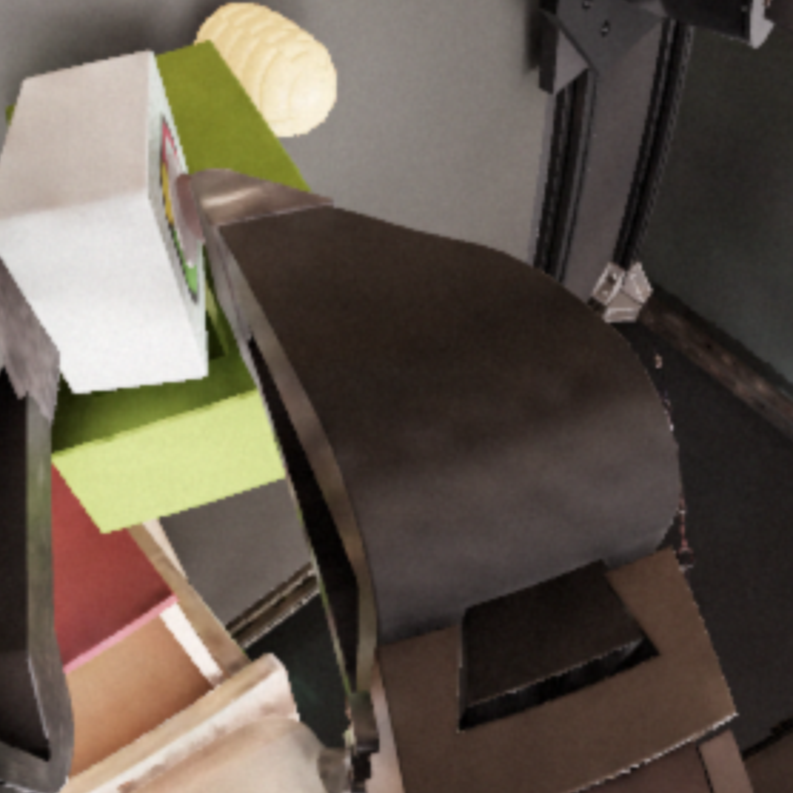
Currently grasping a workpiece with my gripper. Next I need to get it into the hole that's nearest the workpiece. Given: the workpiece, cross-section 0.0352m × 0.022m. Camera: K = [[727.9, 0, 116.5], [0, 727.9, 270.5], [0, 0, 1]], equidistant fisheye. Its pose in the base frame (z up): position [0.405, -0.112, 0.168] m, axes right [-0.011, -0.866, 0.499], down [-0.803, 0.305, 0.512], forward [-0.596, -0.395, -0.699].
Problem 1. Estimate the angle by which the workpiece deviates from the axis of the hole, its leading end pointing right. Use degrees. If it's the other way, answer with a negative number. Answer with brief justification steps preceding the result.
Leading end at (143, 302)
30 mm back along its center line: (88, 161)
If it were straight, that would be at (91, 161)
The difference has a component of 2.8 px left
At about 7.22 px/mm, that's 2.8 / 7.22 = 0.4 mm
Its back end leans asin(0.4 / 30) = 1° that way, so its leading end points right
Answer: 1
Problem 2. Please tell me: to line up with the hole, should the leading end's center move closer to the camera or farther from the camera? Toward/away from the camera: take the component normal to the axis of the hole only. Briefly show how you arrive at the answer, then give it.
Leading end at (143, 302), hole at (138, 295)
Gap along the axis ≈ 3.5 mm
Pushed straight in, it lands at (148, 315)
Its miss has a component of 22.8 px closer to the camera
Scale that way ≈ 4.22 px/mm
Offset = 22.8 / 4.22 = 5.4 mm
Answer: farther
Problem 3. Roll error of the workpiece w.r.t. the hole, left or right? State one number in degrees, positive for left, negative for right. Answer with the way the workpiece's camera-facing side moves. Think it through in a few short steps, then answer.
Across its leading end, its midline runs from (83, 311) to (205, 293)
Matched to the hole, that would run from (84, 322) to (202, 282)
So it's rolled about 14° left
Answer: 14
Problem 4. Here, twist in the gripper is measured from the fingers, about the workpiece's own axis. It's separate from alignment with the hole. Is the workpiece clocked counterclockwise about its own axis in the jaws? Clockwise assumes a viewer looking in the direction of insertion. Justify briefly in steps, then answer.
Across its leading end, its midline runs from (83, 311) to (205, 293)
Square in the fingers, that would run from (83, 316) to (204, 287)
So it's rolled about 7° clockwise
Answer: no
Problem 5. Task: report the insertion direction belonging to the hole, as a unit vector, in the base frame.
[-0.96, -0.29, 0.00]
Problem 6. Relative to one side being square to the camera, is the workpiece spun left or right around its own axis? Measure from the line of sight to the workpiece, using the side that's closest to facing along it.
left
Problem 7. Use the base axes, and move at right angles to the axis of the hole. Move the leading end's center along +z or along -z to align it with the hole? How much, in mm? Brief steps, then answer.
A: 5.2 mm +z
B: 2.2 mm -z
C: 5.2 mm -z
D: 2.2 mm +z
Move right ≈ -0.3 mm, along [0.28, -0.91, 0.30]
Move farther from the camera ≈ 5.4 mm, along [0.09, -0.29, -0.95]
z: -0.3 × 0.3 + 5.4 × -0.95 = -5.2 mm
Answer: C
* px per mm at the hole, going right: 5.7
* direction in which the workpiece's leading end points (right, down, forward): [0.28, 0.68, 0.68]
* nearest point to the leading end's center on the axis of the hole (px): (133, 281)
